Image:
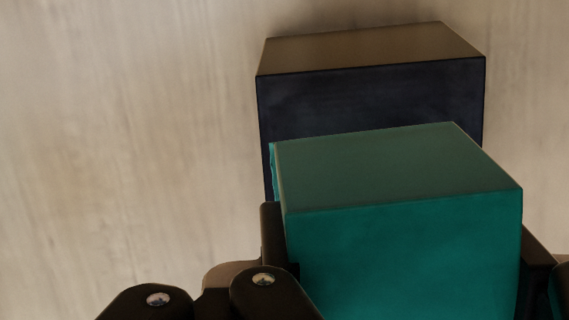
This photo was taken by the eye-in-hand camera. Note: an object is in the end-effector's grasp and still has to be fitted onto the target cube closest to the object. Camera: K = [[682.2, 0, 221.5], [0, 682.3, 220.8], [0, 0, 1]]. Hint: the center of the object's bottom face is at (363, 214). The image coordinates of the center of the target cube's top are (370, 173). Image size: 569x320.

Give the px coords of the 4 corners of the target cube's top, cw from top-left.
(253, 75), (488, 55), (477, 263), (271, 272)

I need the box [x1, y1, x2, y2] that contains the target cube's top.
[253, 55, 488, 272]

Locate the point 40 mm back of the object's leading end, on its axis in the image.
(395, 292)

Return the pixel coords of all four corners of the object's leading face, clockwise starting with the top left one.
(266, 141), (453, 119), (452, 280), (283, 298)

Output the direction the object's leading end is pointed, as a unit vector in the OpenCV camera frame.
[0.02, -0.41, 0.91]

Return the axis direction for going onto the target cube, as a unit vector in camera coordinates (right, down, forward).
[0.10, -0.42, 0.90]

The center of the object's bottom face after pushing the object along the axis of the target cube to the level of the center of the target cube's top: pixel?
(353, 164)

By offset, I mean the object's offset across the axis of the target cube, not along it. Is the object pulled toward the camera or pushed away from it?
pulled

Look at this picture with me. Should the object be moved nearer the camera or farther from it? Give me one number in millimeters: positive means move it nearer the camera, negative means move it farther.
-4.2 mm

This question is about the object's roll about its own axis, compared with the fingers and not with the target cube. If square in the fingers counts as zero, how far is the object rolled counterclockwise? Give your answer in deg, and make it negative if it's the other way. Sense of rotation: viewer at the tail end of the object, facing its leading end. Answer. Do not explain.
+5.5

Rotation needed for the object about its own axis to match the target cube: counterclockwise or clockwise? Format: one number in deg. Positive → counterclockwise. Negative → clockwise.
-1.4

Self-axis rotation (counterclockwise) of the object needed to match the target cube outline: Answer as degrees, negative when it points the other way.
-1.4

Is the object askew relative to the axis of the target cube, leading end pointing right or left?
left
